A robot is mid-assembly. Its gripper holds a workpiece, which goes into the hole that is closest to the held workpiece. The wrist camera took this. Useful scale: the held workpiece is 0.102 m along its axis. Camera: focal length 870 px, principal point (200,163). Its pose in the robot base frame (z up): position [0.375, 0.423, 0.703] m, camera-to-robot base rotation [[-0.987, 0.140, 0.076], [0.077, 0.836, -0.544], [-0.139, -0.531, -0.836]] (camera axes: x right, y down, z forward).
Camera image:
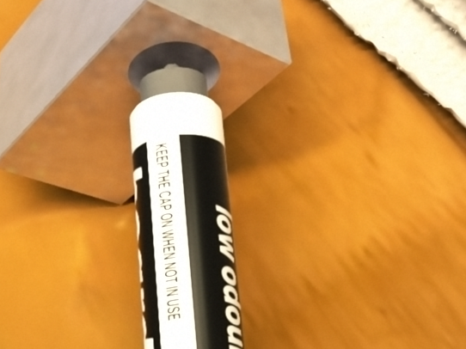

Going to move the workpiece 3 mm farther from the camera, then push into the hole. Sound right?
Not yet. Tilt the workpiece's back end 11° closer to the camera, pivoting on its leading end. Then make that move, and guide it straight in.
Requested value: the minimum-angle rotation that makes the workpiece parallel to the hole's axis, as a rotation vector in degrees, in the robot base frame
[11, 0, 1]
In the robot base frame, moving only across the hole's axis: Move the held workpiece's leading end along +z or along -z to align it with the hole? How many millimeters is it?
-z, 3 mm
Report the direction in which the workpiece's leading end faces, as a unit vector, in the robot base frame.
[-0.02, -0.98, 0.18]
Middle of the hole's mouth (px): (174,73)
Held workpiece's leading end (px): (171,64)
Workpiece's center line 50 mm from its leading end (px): (191,309)
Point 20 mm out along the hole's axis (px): (180,154)
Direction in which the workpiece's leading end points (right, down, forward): [-0.08, -0.92, 0.38]
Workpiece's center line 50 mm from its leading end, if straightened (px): (188,292)
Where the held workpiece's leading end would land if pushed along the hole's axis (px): (171,63)
